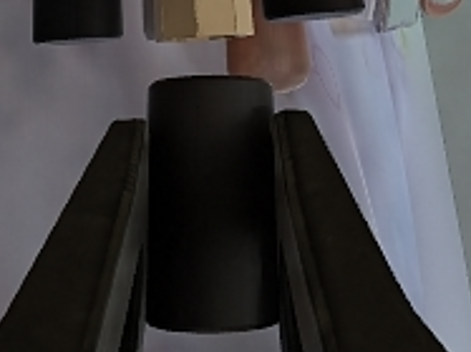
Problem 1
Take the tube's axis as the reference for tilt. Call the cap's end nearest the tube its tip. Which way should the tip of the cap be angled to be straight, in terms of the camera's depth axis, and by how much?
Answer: Toward the camera, 7°

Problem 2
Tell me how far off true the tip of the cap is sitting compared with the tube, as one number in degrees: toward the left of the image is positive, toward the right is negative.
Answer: -4°
